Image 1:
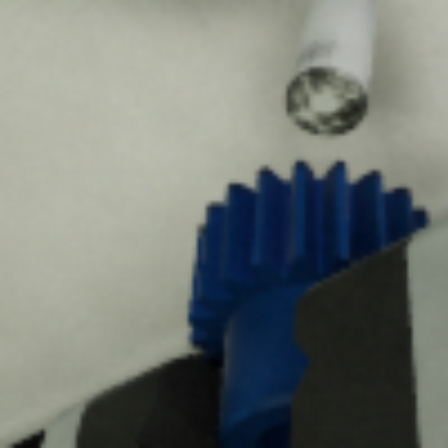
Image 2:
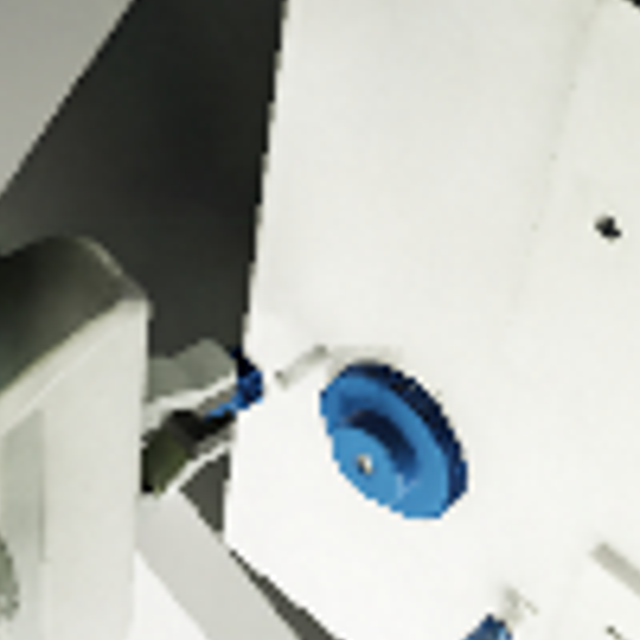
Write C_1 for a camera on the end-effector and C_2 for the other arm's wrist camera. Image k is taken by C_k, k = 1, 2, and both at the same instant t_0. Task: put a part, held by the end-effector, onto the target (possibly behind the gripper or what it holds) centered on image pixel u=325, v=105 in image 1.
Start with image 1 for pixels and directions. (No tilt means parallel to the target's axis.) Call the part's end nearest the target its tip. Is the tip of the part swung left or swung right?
It's swung left.

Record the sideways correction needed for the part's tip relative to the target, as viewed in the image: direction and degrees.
Right, 7°

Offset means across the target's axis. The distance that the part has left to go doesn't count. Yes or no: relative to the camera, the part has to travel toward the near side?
Yes

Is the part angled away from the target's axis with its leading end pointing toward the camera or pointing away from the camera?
Toward

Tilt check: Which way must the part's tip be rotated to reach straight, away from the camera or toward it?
The tip must be rotated 6° away from the camera.

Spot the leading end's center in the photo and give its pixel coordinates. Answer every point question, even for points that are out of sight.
(315, 243)

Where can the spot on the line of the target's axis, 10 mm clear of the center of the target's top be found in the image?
(314, 170)

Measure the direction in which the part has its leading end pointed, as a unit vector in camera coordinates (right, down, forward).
[0.03, -0.75, 0.66]

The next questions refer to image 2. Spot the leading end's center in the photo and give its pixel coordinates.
(249, 373)

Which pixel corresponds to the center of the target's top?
(280, 382)

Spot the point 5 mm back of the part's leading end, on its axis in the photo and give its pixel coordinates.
(237, 379)

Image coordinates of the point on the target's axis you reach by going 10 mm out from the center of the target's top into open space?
(260, 397)

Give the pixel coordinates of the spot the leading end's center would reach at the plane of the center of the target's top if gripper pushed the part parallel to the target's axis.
(267, 360)

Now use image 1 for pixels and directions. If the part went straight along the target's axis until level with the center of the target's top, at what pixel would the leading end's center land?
(324, 183)

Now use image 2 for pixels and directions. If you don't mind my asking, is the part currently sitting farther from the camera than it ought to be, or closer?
closer

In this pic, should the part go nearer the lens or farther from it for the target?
Farther
